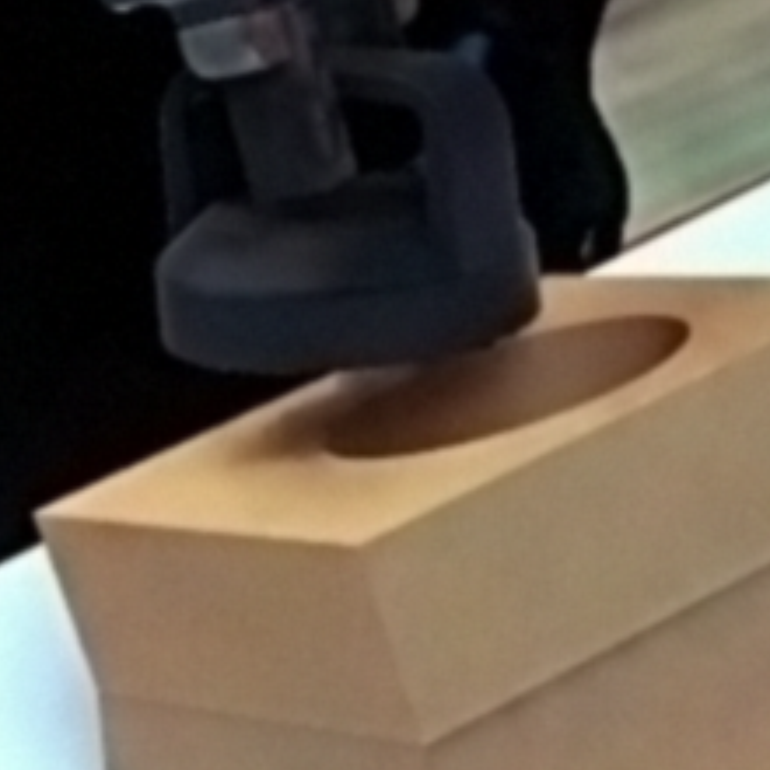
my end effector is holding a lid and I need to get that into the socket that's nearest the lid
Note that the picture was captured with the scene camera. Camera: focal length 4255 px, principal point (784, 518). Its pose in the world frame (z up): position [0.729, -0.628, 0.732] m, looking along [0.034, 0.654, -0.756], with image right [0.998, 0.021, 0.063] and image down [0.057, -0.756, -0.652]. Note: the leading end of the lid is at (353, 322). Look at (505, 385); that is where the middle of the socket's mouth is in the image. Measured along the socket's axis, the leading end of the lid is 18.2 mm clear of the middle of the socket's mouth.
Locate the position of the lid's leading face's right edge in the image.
(541, 303)

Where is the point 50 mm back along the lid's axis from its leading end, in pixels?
(328, 75)

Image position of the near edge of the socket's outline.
(522, 427)

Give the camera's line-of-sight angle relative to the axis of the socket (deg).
77.2 degrees

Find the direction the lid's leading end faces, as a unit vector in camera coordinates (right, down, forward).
[0.07, 0.95, 0.29]

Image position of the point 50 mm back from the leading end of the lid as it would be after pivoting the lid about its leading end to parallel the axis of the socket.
(273, 85)

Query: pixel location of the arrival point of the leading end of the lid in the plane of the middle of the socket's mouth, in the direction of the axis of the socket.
(381, 407)

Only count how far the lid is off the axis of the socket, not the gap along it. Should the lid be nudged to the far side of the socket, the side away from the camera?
No

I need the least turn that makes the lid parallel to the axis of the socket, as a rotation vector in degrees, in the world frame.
[-1, -11, 7]

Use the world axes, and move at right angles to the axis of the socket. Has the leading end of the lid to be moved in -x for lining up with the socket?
no

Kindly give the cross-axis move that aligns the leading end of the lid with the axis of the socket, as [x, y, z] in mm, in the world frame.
[25.1, -5.3, 14.5]

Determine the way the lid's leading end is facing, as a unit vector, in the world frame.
[0.13, -0.53, -0.84]

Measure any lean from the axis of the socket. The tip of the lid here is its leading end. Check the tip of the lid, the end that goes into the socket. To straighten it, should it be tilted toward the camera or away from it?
Toward the camera

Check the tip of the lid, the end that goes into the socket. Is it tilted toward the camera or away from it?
Away from it

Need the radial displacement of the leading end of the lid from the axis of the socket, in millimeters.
29 mm
